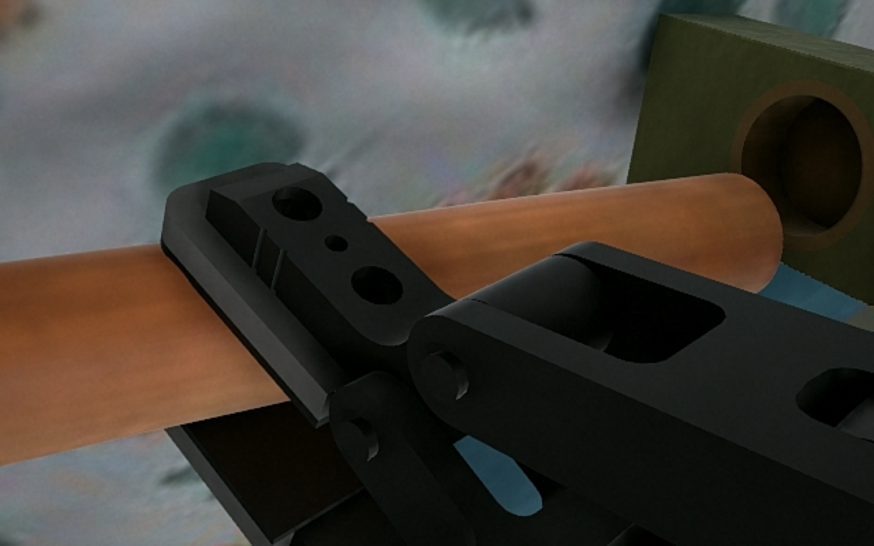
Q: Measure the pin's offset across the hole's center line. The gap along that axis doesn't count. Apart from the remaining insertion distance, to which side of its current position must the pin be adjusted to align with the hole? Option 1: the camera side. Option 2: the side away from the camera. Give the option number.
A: 1
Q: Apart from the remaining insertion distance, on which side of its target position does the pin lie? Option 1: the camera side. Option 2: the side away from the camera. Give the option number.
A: 2
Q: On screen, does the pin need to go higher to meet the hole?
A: Yes
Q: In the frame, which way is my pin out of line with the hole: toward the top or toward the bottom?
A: bottom
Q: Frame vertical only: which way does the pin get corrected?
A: Toward the top
